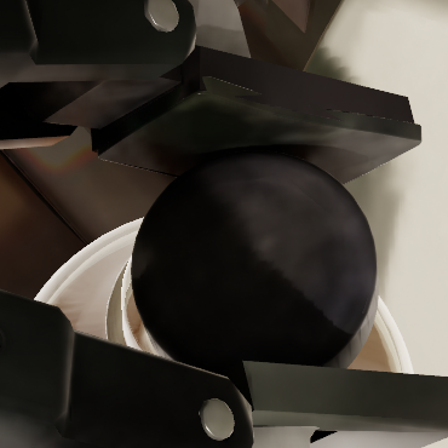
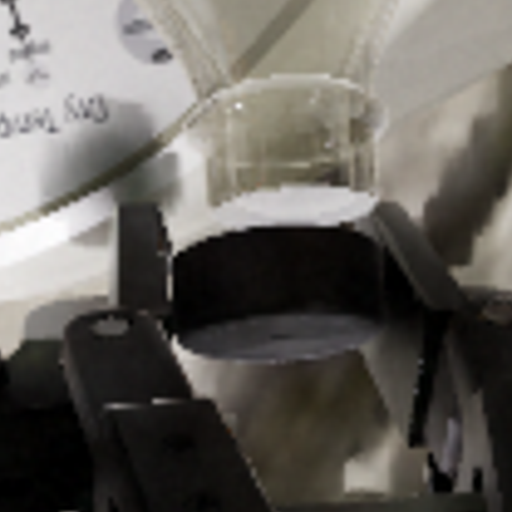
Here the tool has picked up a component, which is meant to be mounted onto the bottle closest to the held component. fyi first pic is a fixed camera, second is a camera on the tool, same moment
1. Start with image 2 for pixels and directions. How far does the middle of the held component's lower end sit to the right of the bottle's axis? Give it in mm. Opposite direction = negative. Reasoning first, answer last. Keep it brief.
Leading end at (275,260), bottle at (293,211)
Gap along the axis ≈ 5.8 mm
Pushed straight on, it lands at (272,221)
Its miss has a component of 22.1 px to the left
Scale that way ≈ 7.06 px/mm
Offset = 22.1 / 7.06 = 3.1 mm
Final answer: -3.1

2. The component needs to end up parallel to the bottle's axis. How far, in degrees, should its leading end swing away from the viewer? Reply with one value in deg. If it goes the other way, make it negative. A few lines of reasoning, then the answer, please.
If it were straight, the component would be seen about 78° from end-on
It's seen about 72° from end-on
Its tail end leans 78 - 72 = 6° toward the viewer, so its leading end points away from the viewer
Final answer: -6

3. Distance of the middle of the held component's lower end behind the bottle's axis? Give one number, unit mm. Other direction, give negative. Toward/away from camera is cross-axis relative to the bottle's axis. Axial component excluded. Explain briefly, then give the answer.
Image 2: leading end at (275,260), bottle at (293,211)
Image 1: leading end at (258,290), bottle at (215,292)
Let g be the gap along the axis, d the offset away from image 2's camera, and s the offset to the right in image 2
s ≈ -3.1 mm
In image 2 it looks 6.7 mm out along the axis: 0.97 g + 0.25 d = 6.7
In image 1 it looks 5.5 mm across the axis (right is positive): 0.93 d - 0.37 s = 5.5
Solving: g = 5.7 mm, d = 4.7 mm
Final answer: 4.7
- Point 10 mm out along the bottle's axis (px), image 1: (216,267)
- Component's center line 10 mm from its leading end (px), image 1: (253,267)
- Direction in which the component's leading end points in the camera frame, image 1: [0.07, 0.21, 0.97]
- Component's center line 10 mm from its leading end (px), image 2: (280,328)
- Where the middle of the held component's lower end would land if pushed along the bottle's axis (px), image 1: (256,304)

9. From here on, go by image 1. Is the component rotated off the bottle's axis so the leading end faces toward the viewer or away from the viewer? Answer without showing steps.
Away

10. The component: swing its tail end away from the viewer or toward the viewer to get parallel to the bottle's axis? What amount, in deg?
Away, 3°

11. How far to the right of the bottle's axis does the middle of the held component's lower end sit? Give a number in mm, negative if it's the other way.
5.5

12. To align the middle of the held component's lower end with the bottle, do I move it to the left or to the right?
Left
